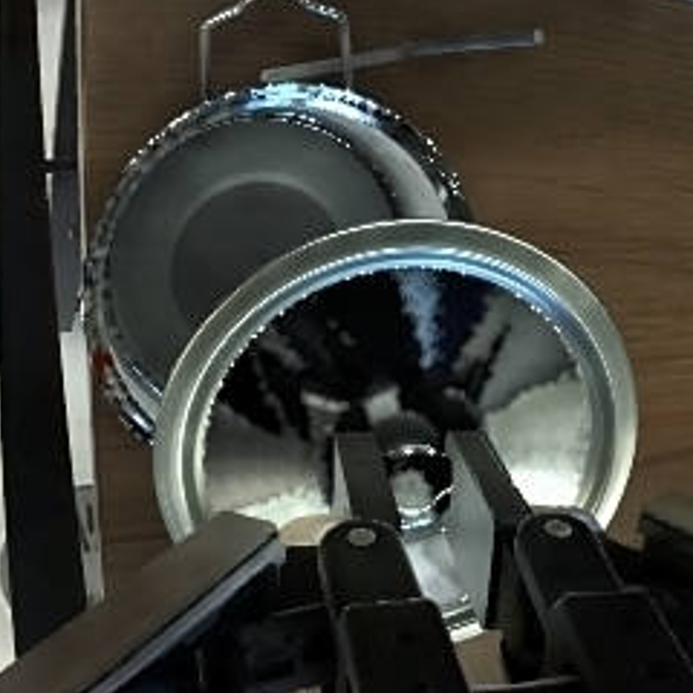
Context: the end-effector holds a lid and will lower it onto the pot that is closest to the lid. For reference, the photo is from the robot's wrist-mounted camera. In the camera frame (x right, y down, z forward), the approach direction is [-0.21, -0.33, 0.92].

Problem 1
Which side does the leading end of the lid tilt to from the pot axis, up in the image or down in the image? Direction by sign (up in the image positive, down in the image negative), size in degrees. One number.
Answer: +6
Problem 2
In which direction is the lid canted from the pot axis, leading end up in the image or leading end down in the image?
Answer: Up
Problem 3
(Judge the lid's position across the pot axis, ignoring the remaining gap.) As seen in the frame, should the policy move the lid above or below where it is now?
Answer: Above
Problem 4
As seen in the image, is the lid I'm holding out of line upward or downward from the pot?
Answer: downward
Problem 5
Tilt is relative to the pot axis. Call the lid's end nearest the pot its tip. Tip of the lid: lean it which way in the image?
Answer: Left
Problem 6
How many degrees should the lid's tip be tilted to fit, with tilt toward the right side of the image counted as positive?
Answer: -13°
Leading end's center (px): [402, 458]
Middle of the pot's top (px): [294, 297]
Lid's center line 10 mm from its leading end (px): [411, 484]
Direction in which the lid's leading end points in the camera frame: [0.02, -0.44, 0.90]
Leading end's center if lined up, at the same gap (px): [367, 351]
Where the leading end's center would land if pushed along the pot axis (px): [327, 386]
